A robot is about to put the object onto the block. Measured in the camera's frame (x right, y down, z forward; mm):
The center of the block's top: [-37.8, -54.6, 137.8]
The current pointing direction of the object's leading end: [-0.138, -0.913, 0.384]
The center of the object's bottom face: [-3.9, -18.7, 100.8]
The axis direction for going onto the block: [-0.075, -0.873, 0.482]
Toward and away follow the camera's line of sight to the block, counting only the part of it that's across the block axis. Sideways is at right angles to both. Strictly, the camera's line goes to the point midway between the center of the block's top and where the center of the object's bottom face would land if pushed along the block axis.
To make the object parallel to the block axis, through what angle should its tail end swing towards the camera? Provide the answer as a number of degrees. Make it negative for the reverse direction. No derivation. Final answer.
5
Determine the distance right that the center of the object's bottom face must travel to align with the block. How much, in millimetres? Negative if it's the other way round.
-27
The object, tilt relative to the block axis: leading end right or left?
left
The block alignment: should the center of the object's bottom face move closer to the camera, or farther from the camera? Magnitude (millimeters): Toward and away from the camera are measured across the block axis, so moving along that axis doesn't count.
farther, 20 mm
